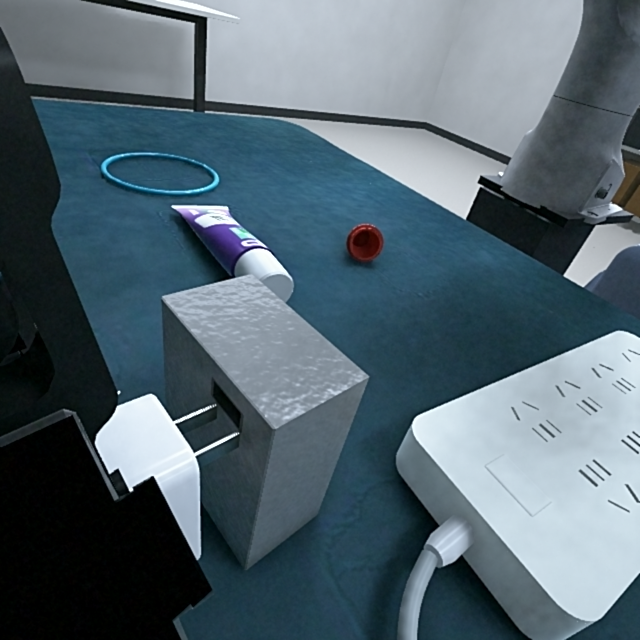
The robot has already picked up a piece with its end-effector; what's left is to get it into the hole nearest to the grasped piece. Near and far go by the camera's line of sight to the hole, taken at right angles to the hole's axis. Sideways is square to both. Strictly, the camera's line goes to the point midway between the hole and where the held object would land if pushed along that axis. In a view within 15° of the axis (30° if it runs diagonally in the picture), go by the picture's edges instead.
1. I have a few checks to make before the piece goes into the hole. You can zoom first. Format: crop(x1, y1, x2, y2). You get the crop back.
crop(110, 330, 300, 520)
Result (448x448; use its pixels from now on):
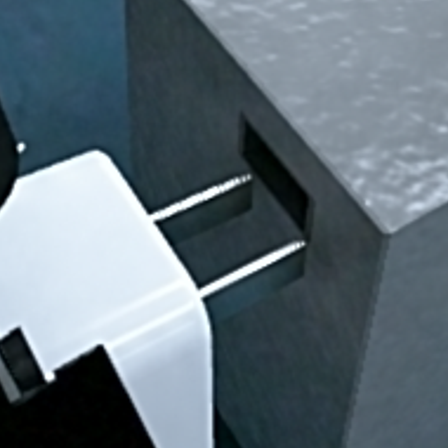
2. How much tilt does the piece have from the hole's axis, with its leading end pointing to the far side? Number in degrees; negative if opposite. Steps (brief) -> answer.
If it were straight, the piece would be seen about 69° from end-on
It's seen about 69° from end-on
Its tail end leans 69 - 69 = 0°
Answer: 0
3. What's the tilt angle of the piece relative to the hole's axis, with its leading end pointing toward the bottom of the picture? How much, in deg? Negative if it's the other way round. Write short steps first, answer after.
Leading end at (276, 222)
20 mm back along its center line: (119, 297)
If it were straight, that would be at (121, 300)
The difference has a component of 2.8 px toward the top of the picture
At about 9.0 px/mm, that's 2.8 / 9.0 = 0.3 mm
Its tail end leans asin(0.3 / 20) = 1° that way, so its leading end points toward the bottom of the picture
Answer: +1
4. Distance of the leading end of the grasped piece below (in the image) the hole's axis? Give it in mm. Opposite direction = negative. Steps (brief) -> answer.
Leading end at (276, 222), hole at (274, 175)
Gap along the axis ≈ 1.6 mm
Pushed straight in, it lands at (288, 216)
Its miss has a component of 43.1 px toward the bottom of the picture
Scale that way ≈ 7.99 px/mm
Offset = 43.1 / 7.99 = 5.4 mm
Answer: +5.4
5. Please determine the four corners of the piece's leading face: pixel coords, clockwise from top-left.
(248, 168), (308, 242), (306, 277), (248, 203)
